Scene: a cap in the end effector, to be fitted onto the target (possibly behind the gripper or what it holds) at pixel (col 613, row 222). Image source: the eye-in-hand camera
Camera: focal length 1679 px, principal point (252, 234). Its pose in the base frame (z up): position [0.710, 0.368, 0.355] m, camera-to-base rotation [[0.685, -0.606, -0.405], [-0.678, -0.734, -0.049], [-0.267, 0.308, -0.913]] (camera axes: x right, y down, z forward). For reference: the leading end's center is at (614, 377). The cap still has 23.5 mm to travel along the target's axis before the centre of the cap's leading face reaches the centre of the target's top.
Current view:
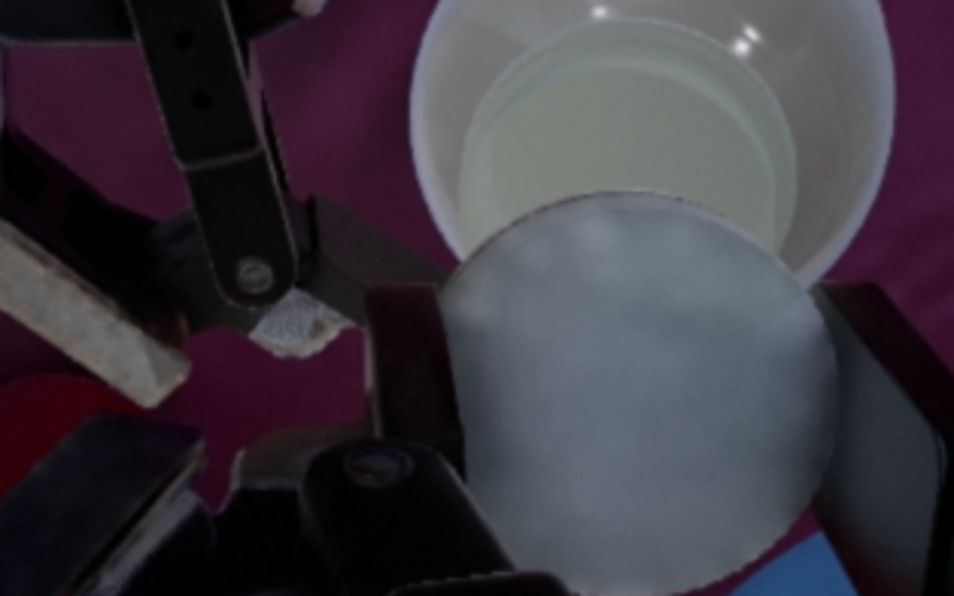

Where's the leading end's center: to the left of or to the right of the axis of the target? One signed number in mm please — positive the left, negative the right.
-3.4

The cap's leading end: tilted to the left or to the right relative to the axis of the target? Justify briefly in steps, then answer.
Leading end at (614, 377)
10 mm back along its center line: (629, 409)
If it were straight, that would be at (607, 418)
The difference has a component of 20.3 px to the right
At about 10.77 px/mm, that's 20.3 / 10.77 = 1.9 mm
Its rear end leans asin(1.9 / 10) = 11° that way, so its leading end points to the left
Answer: left

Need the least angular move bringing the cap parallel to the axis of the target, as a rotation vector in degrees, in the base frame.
[-4, -13, 0]

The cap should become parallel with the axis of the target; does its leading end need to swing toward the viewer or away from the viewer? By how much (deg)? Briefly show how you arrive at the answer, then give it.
Leading end at (614, 377)
10 mm back along its center line: (629, 409)
If it were straight, that would be at (607, 418)
The difference has a component of 12.6 px toward the viewer
At about 9.58 px/mm, that's 12.6 / 9.58 = 1.3 mm
Its rear end leans asin(1.3 / 10) = 7° that way, so its leading end points away from the viewer
Answer: toward, 7 deg

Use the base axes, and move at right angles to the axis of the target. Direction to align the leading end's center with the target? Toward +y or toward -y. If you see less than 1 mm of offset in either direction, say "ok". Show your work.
Move to the right ≈ -3.4 mm, along [0.62, -0.78, 0.00]
Move away from the viewer ≈ -8.5 mm, along [-0.78, -0.62, 0.00]
y: -3.4 × -0.78 + -8.5 × -0.62 = 7.9 mm
Answer: +y

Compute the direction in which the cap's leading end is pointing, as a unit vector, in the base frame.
[-0.22, 0.07, -0.97]

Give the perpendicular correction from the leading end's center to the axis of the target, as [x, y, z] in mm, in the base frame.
[4.6, 7.9, 0.0]

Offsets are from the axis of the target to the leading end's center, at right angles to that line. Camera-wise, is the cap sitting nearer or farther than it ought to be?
farther
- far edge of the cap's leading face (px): (582, 558)
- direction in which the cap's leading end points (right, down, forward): [0.06, -0.21, 0.97]
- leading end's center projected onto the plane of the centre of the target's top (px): (629, 298)
